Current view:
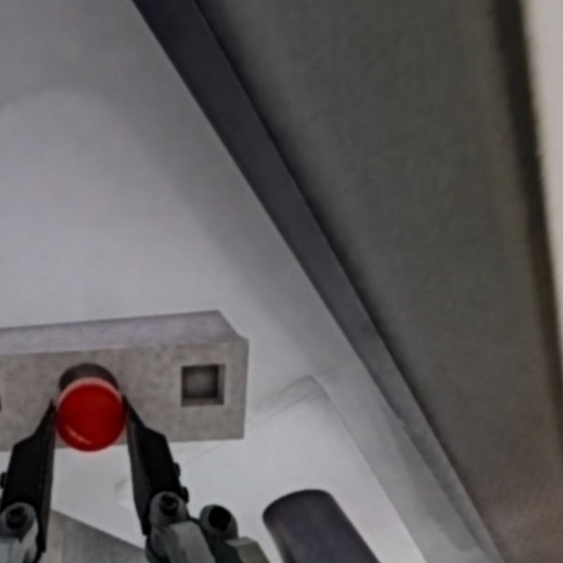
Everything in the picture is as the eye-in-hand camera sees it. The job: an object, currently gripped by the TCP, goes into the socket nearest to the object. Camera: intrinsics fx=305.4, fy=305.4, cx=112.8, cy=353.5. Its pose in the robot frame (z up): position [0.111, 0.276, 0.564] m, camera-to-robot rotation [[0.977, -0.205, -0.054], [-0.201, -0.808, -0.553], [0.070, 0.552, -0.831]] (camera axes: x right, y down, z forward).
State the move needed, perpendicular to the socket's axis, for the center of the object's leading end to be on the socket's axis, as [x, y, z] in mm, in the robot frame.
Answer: [-1.8, 2.8, -1.0]
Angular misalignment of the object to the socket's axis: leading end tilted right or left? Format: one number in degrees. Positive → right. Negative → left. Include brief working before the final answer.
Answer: Leading end at (90, 407)
10 mm back along its center line: (90, 415)
If it were straight, that would be at (88, 416)
The difference has a component of 2.0 px right
At about 2.16 px/mm, that's 2.0 / 2.16 = 0.9 mm
Its rear end leans asin(0.9 / 10) = 5° that way, so its leading end points left
=> -5
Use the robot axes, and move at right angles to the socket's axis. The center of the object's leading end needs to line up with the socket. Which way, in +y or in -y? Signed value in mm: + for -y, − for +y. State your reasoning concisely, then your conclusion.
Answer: Move right ≈ -2.8 mm, along [0.92, -0.38, 0.13]
Move away from the camera ≈ -2.0 mm, along [-0.40, -0.86, 0.30]
y: -2.8 × -0.38 + -2.0 × -0.86 = 2.8 mm
=> -2.8
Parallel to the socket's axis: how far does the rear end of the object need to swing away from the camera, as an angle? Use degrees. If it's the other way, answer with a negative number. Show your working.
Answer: Leading end at (90, 407)
10 mm back along its center line: (90, 415)
If it were straight, that would be at (88, 416)
The difference has a component of 0.6 px toward the camera
At about 1.97 px/mm, that's 0.6 / 1.97 = 0.3 mm
Its rear end leans asin(0.3 / 10) = 2° that way, so its leading end points away from the camera
=> 2
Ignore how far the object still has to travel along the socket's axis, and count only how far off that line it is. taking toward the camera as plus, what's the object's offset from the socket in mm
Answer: -2.0 mm
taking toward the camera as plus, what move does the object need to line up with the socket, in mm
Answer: +2.0 mm
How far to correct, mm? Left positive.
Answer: 2.8 mm
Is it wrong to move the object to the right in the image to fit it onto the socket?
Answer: Yes
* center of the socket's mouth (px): (87, 392)
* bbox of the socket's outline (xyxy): [56, 362, 118, 420]
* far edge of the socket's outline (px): (81, 419)
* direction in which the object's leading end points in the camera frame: [-0.10, -0.24, 0.97]
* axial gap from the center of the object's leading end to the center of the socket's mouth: 13.4 mm
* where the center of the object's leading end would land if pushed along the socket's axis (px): (91, 396)
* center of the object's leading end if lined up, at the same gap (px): (85, 402)
